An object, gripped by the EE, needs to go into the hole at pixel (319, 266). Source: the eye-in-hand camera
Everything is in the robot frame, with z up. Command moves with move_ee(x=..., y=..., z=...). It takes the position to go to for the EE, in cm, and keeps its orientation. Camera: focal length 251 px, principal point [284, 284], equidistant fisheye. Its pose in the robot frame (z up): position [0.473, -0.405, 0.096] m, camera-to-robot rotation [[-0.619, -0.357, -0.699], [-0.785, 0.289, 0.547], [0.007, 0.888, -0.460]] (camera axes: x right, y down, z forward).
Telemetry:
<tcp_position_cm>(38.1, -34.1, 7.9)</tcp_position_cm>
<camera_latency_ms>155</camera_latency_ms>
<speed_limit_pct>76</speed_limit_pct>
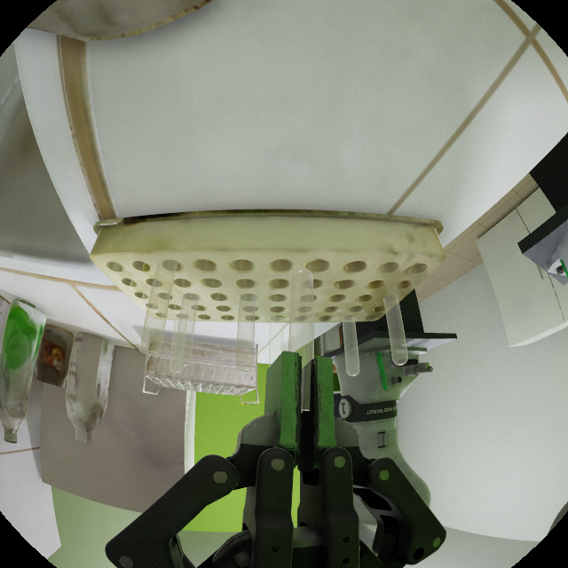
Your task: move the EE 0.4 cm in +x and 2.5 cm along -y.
move_ee(x=38.5, y=-36.6, z=7.9)
